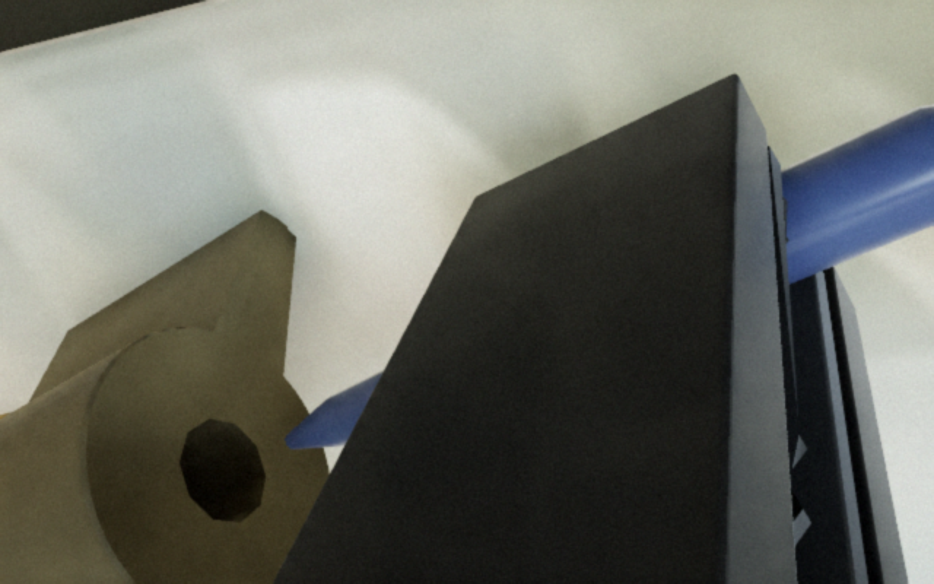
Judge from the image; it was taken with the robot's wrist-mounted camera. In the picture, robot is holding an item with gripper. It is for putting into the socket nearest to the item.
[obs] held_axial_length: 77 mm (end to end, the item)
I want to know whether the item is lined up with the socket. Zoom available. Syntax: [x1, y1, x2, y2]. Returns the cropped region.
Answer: [170, 310, 410, 550]
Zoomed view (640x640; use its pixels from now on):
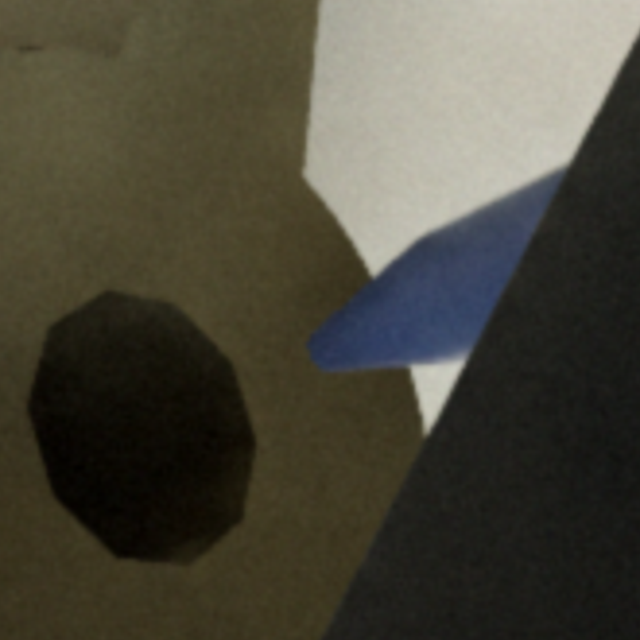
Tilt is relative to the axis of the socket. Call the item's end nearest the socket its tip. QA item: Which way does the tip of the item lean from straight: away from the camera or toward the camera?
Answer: The tip leans 4° toward the camera.
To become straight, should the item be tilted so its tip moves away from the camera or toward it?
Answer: It should be tilted so its tip moves away from the camera.
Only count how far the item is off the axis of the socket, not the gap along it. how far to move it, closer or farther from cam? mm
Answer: closer, 6.0 mm
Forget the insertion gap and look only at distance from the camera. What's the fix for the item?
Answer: Move it toward the camera.
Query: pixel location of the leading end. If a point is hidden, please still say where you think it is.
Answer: (323, 351)
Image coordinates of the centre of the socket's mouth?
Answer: (147, 426)
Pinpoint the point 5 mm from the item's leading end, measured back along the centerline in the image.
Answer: (408, 314)
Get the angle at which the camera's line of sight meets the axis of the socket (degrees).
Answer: 44°
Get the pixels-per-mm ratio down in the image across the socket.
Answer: 23.0
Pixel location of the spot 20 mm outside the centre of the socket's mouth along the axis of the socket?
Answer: (483, 279)
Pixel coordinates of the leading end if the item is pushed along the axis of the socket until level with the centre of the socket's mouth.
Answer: (239, 387)
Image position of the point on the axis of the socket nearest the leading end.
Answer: (233, 388)
